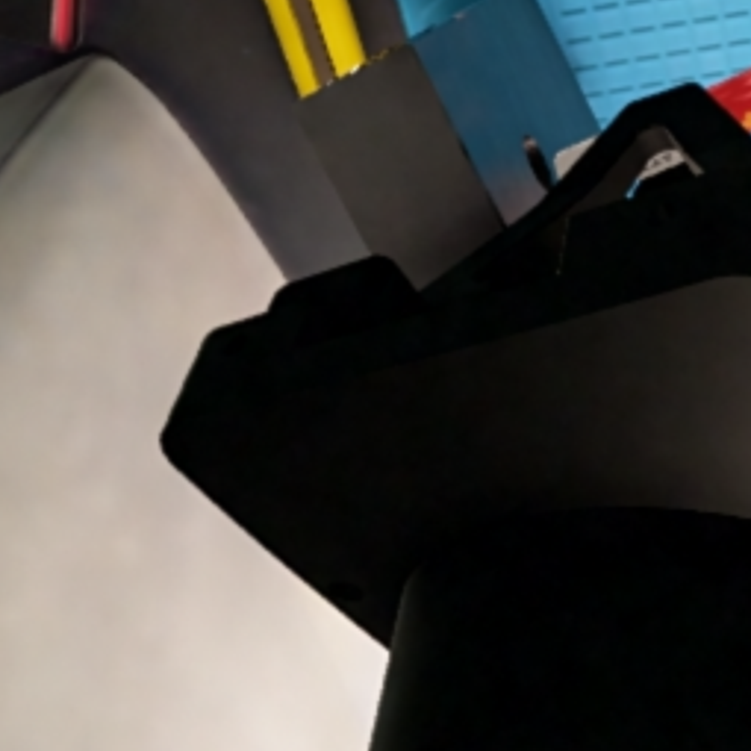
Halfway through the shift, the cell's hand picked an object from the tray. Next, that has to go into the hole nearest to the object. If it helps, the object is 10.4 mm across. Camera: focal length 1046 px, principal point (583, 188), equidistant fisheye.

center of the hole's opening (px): (538, 163)
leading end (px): (566, 180)
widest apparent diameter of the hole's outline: 64 px
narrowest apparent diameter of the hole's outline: 16 px
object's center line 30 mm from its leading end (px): (716, 115)
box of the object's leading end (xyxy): [553, 154, 578, 206]
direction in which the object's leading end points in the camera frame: [-0.90, 0.39, 0.22]
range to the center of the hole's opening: 19.1 cm
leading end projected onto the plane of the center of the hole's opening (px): (551, 187)
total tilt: 1°
